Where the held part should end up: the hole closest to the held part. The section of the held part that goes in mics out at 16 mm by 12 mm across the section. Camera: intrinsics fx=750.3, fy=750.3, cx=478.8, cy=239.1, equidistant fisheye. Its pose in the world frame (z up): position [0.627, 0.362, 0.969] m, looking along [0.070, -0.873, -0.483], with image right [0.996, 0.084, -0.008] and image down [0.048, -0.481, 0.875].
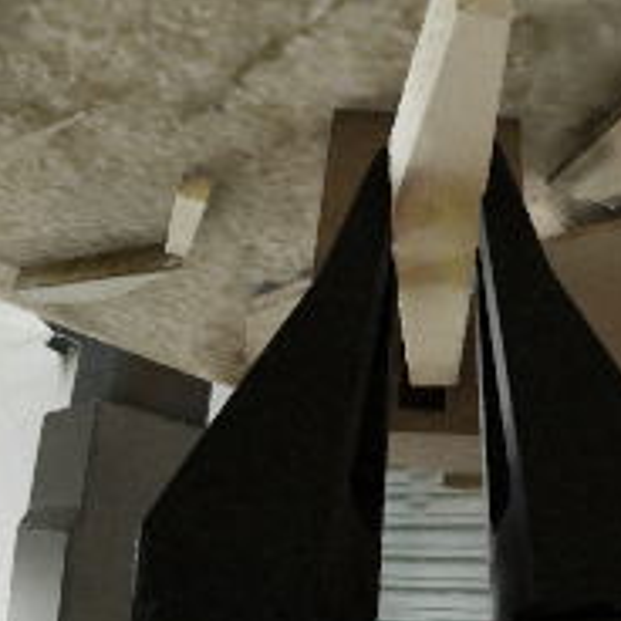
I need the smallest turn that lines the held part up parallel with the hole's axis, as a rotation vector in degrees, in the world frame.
[2, 0, -1]

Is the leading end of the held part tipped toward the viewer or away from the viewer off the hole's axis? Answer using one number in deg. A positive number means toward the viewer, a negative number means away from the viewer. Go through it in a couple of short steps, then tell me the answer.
Leading end at [433, 356]
50 mm back along its center line: [437, 253]
If it were straight, that would be at [440, 262]
The difference has a component of 8.3 px away from the viewer
At about 4.87 px/mm, that's 8.3 / 4.87 = 1.7 mm
Its back end leans asin(1.7 / 50) = 2° that way, so its leading end points toward the viewer
Answer: +2

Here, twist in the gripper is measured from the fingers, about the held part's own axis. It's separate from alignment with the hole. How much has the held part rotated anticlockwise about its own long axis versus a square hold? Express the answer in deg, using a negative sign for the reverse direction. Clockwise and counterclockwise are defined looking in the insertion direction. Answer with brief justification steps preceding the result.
Across its leading end, its midline runs from [410, 356] to [455, 355]
Square in the fingers, that would run from [410, 355] to [455, 356]
So it's rolled about 2° anticlockwise
Answer: +2

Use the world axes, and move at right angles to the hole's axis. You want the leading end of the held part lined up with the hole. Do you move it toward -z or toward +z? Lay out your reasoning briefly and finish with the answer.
Move to the right ≈ -2.0 mm, along [1.00, 0.00, 0.03]
Move away from the viewer ≈ -5.0 mm, along [0.03, 0.00, -1.00]
z: -2.0 × 0.03 + -5.0 × -1.0 = 4.9 mm
Answer: +z

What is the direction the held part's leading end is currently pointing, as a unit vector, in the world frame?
[0.02, -1.00, 0.03]

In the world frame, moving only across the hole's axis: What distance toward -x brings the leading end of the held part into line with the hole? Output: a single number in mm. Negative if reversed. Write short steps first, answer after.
Move to the right ≈ -2.0 mm, along [1.00, 0.00, 0.03]
Move away from the viewer ≈ -5.0 mm, along [0.03, 0.00, -1.00]
x: -2.0 × 1.0 + -5.0 × 0.03 = -2.2 mm
Answer: +2.2

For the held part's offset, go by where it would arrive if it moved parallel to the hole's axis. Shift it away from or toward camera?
Toward

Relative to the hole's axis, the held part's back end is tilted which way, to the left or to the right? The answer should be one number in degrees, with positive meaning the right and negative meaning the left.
-1

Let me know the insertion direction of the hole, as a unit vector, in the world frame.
[0.00, -1.00, 0.00]

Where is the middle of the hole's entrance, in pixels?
[423, 376]

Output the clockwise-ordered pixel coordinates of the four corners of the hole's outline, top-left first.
[398, 343], [450, 345], [449, 411], [395, 409]

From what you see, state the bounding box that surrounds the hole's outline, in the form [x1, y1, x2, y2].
[395, 343, 450, 411]

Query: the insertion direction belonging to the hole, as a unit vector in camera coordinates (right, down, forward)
[-0.08, 0.48, 0.87]

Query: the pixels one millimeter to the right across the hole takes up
4.1

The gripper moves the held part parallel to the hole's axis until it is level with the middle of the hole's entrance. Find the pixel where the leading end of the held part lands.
[432, 358]
